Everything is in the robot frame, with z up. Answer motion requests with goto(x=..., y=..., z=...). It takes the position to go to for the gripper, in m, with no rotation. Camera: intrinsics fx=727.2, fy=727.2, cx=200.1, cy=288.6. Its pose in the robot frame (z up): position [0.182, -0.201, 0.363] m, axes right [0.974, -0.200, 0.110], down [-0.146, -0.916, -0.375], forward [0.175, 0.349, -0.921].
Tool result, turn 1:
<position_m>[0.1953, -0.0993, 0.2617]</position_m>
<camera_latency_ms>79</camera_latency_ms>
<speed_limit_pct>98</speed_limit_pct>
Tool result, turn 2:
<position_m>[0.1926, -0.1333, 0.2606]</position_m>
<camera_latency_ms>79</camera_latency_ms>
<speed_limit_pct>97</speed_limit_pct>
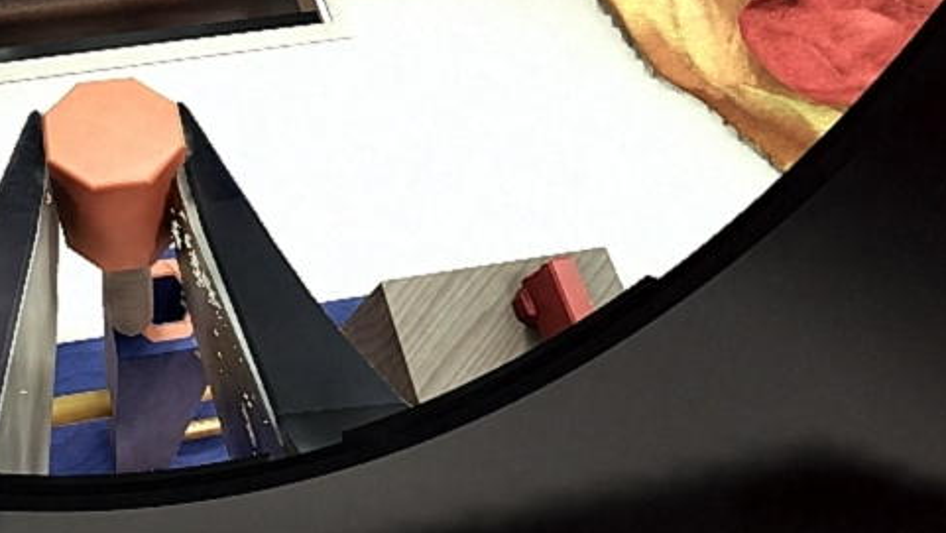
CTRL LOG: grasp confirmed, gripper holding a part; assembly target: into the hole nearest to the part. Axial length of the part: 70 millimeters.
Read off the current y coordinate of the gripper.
-0.1333
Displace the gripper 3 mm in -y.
goto(x=0.1926, y=-0.1363, z=0.2606)
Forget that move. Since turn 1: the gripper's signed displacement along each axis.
[-0.0027, -0.0340, -0.0011]
